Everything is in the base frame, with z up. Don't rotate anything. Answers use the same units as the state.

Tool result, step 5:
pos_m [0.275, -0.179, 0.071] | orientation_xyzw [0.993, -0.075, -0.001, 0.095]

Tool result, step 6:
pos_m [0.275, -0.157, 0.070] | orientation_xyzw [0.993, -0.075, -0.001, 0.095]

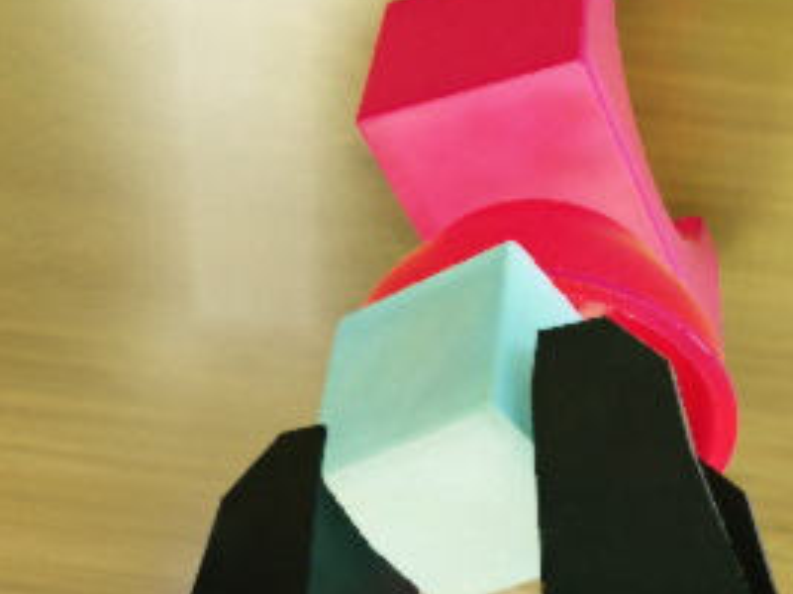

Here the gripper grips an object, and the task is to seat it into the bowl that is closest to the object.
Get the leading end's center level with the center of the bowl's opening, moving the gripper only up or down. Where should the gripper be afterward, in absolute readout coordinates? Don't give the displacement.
[0.275, -0.157, 0.069]

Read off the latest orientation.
[0.993, -0.075, -0.001, 0.095]

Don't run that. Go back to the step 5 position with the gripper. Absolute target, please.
[0.275, -0.179, 0.071]

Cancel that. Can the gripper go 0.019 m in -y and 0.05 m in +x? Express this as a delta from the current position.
[0.050, -0.019, 0.000]
